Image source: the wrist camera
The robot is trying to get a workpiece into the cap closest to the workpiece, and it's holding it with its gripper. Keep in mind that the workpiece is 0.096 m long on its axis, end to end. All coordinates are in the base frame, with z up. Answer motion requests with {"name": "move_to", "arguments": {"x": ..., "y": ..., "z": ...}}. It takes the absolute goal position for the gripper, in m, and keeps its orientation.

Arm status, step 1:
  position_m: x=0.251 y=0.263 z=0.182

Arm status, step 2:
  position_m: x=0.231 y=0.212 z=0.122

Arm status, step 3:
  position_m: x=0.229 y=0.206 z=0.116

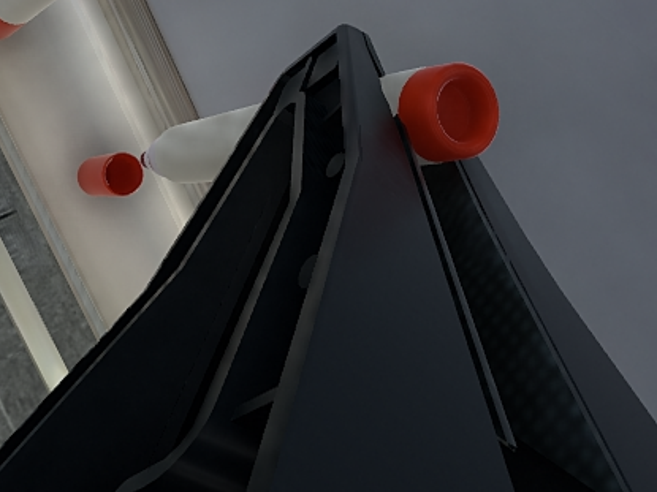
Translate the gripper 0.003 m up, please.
{"name": "move_to", "arguments": {"x": 0.229, "y": 0.206, "z": 0.119}}
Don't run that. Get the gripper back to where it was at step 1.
{"name": "move_to", "arguments": {"x": 0.251, "y": 0.263, "z": 0.182}}
